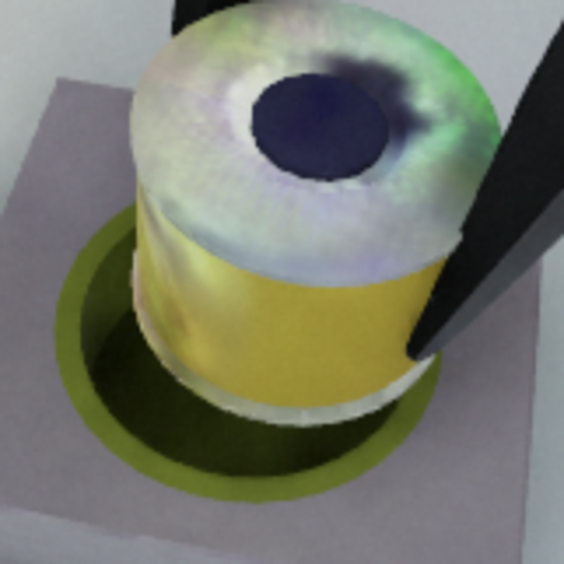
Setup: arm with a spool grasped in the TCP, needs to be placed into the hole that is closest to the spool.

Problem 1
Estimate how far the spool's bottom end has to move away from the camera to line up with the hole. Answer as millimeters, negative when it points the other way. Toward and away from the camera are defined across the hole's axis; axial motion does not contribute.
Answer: -0.5
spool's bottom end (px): (292, 285)
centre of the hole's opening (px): (249, 324)
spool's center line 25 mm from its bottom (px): (316, 143)
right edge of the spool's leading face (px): (448, 304)
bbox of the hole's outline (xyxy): [80, 193, 417, 476]
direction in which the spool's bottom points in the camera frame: [-0.14, 0.60, 0.79]
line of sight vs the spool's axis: 35.6 deg
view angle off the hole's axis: 32.8 deg
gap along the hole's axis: 8.5 mm
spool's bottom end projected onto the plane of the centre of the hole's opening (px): (287, 325)
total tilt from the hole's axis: 1.4 deg
